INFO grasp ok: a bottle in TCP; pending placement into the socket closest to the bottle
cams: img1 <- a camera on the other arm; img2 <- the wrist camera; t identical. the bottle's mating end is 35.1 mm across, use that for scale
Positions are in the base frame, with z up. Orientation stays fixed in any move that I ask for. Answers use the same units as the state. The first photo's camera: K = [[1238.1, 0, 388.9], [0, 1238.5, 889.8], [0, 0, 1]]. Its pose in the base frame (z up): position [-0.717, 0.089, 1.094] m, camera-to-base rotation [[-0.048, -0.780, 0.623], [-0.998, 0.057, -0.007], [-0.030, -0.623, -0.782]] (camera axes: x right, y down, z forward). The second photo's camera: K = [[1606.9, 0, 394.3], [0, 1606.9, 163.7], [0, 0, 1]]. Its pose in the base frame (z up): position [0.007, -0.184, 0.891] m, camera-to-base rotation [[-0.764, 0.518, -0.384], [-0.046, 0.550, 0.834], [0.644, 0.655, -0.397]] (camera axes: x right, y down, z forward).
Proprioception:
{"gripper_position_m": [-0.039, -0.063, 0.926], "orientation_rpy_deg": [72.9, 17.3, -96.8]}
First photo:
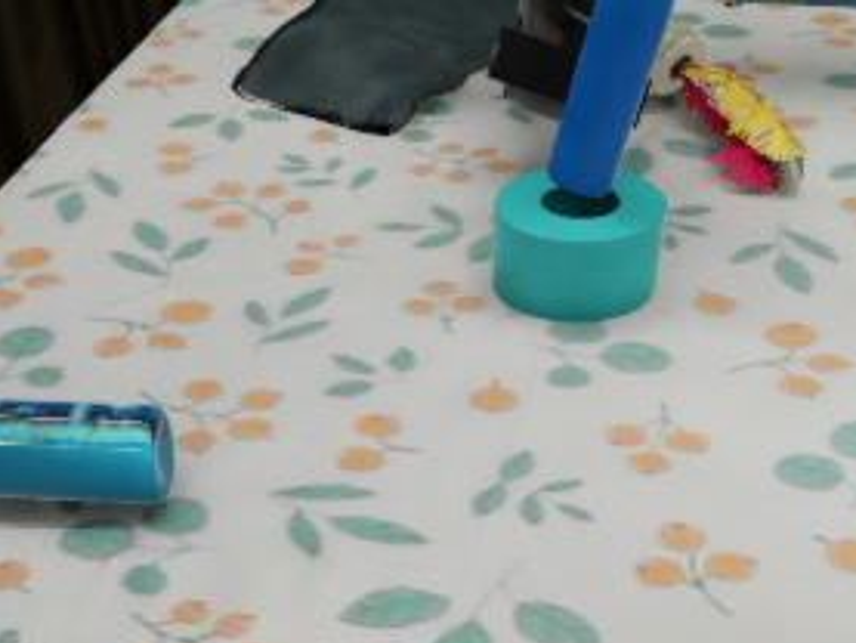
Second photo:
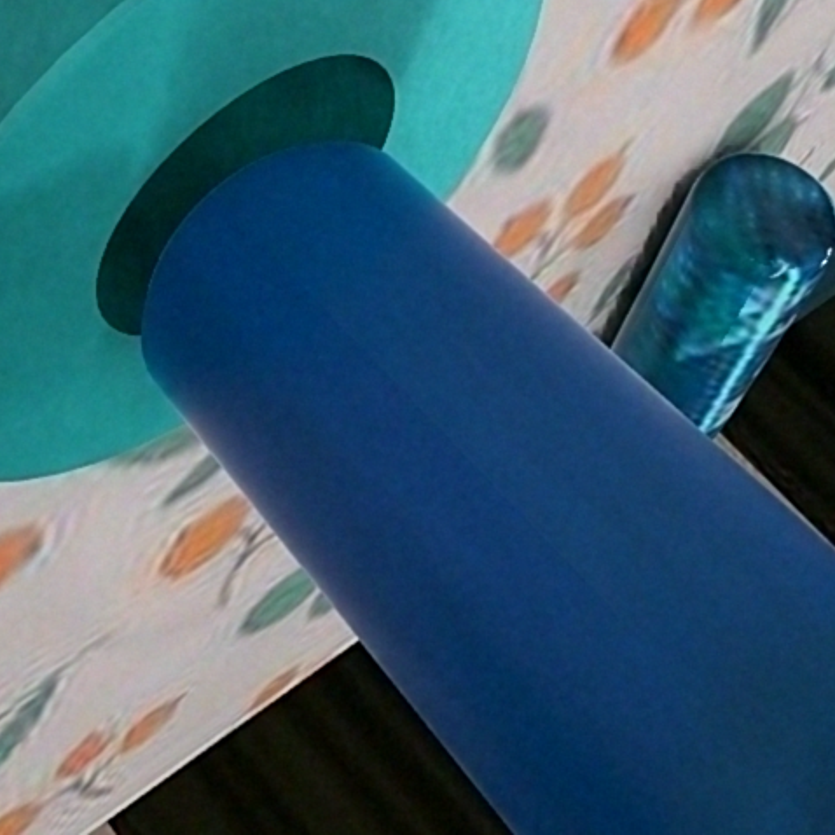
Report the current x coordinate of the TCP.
-0.039 m
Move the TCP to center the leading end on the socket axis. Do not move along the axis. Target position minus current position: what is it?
[-0.003, -0.002, 0.000]
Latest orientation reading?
[72.9, 17.3, -96.8]
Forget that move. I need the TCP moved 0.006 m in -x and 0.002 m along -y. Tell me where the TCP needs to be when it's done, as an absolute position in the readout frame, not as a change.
[-0.045, -0.065, 0.926]
